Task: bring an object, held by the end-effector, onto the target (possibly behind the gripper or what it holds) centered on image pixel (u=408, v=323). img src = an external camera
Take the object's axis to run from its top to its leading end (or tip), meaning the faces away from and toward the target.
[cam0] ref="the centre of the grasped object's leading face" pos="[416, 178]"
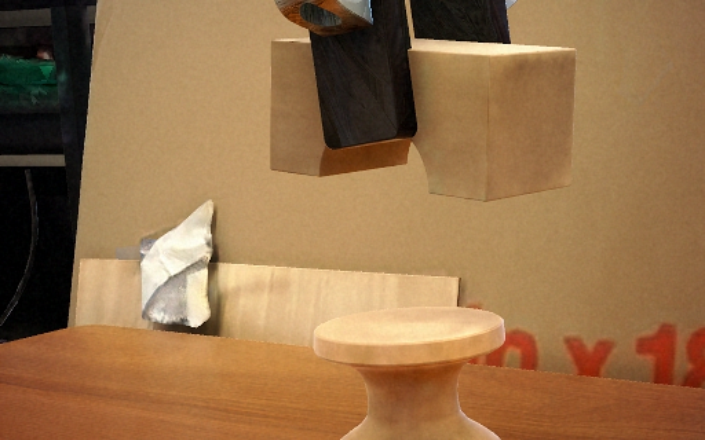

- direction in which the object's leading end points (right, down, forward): [-0.01, 0.98, 0.18]

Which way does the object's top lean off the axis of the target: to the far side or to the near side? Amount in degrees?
near side, 3.1°
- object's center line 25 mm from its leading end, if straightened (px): [409, 61]
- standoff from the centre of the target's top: 30.3 mm
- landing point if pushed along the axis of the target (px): [425, 316]
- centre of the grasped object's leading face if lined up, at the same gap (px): [399, 182]

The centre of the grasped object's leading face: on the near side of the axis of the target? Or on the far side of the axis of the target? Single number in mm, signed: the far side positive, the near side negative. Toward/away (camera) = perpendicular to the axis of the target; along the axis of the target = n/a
7.3

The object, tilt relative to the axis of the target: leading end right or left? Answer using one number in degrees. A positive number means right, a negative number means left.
-4.4

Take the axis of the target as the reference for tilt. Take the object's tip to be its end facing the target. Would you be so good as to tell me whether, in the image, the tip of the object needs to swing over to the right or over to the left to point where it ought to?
It needs to swing 4.4° over to the right.
